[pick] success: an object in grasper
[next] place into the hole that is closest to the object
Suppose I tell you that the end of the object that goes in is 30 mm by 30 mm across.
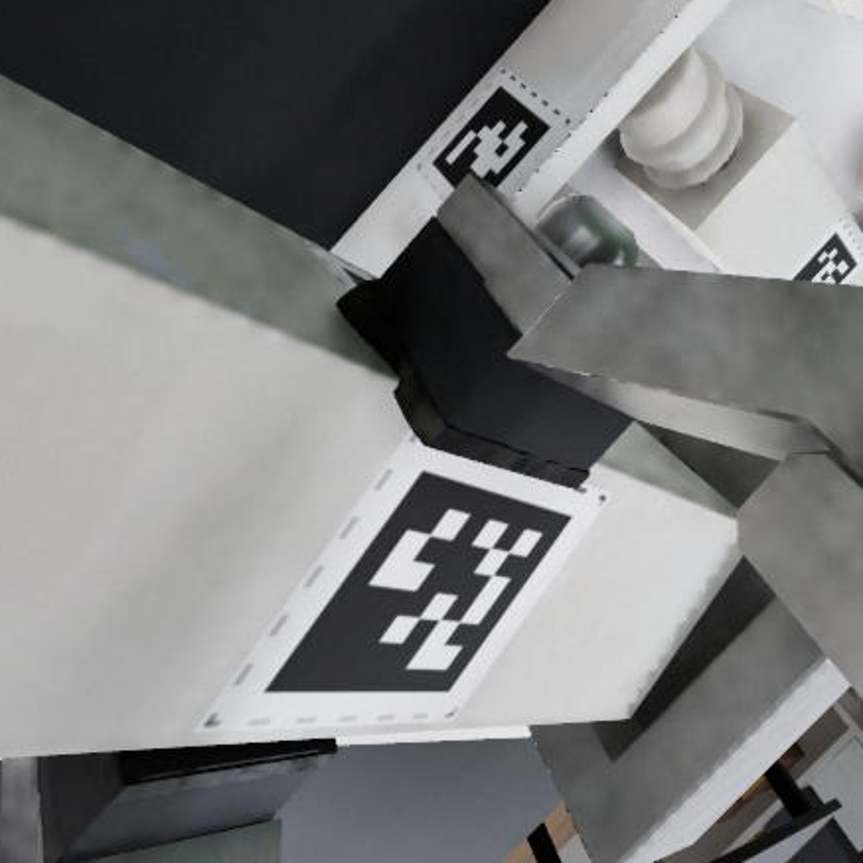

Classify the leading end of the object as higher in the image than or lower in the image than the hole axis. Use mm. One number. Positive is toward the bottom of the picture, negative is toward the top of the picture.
-2.6
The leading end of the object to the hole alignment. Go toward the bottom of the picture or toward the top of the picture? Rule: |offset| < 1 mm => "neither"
Down
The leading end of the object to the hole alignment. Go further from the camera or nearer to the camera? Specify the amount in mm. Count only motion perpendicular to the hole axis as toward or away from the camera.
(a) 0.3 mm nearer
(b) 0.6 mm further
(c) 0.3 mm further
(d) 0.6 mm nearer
b
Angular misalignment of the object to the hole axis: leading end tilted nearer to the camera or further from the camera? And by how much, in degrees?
2° nearer
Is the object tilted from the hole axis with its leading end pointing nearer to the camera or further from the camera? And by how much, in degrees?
2° nearer
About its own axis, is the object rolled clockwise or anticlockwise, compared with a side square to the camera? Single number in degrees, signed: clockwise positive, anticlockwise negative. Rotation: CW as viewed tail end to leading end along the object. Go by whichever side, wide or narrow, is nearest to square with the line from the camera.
27
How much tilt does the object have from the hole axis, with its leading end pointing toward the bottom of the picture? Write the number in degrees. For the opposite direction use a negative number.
1
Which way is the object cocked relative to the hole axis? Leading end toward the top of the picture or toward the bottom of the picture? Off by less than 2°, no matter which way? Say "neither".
neither
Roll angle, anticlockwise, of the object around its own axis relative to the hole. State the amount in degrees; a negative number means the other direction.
9
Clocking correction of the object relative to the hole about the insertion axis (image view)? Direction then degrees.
CW 9 deg
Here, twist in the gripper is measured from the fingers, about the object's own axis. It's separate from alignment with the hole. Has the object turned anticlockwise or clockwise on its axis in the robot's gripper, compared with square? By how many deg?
8° anticlockwise
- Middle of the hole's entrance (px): [626, 566]
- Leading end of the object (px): [622, 546]
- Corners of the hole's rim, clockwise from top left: [638, 404], [790, 582], [612, 764], [499, 554]
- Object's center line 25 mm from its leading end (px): [516, 517]
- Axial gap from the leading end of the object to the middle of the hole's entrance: 3.0 mm
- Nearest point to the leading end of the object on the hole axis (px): [616, 564]
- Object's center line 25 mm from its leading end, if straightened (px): [519, 522]
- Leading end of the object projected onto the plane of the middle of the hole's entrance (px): [632, 548]
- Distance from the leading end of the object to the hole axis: 2.7 mm
